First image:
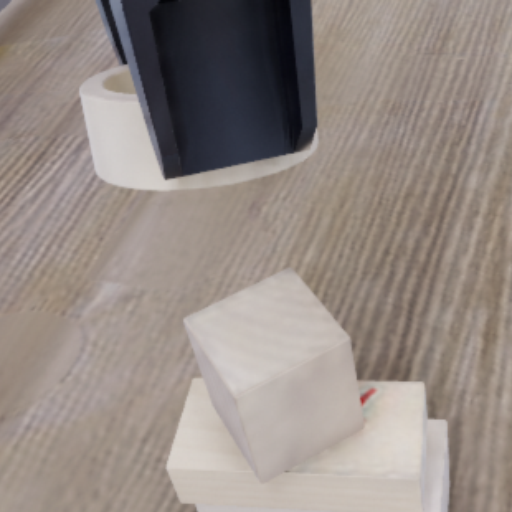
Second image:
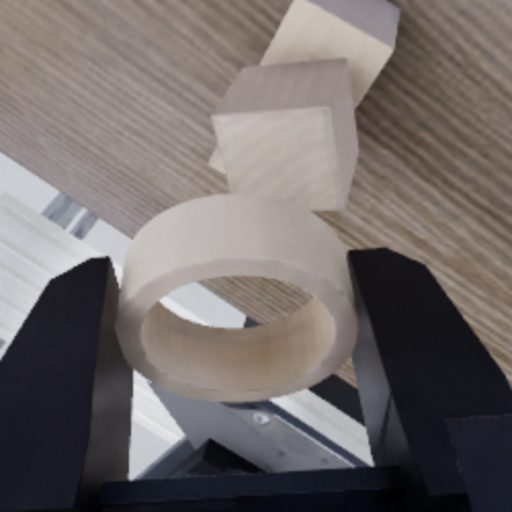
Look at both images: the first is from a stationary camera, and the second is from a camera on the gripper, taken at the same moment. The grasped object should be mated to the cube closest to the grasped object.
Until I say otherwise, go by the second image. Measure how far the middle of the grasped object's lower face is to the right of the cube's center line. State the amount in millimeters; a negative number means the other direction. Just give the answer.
+0.6

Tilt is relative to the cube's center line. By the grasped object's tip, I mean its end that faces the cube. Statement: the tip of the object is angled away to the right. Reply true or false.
false

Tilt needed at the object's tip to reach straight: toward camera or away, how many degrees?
Away, 3°

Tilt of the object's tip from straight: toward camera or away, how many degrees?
Toward, 3°

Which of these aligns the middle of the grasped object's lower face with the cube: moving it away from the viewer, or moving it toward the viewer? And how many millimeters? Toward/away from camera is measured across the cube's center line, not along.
Away, 2.4 mm

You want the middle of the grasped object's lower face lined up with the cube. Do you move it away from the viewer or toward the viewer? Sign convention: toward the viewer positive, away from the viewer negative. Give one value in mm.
-2.4
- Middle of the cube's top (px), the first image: x=264, y=326
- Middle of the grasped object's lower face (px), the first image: x=207, y=153
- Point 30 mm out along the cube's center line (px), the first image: x=236, y=220
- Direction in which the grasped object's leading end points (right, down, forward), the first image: [0.10, 0.89, 0.44]
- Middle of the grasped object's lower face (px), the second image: x=235, y=274
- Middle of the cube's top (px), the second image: x=278, y=164
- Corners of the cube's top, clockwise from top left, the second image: x=209, y=114, x=332, y=105, x=345, y=212, x=232, y=214
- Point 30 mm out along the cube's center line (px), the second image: x=249, y=235
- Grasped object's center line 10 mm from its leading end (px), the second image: x=237, y=316
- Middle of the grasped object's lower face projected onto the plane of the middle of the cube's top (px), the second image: x=283, y=157
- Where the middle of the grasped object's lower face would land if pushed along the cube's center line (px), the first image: x=253, y=326

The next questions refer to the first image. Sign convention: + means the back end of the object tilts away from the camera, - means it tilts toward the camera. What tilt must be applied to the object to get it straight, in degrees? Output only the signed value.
-17
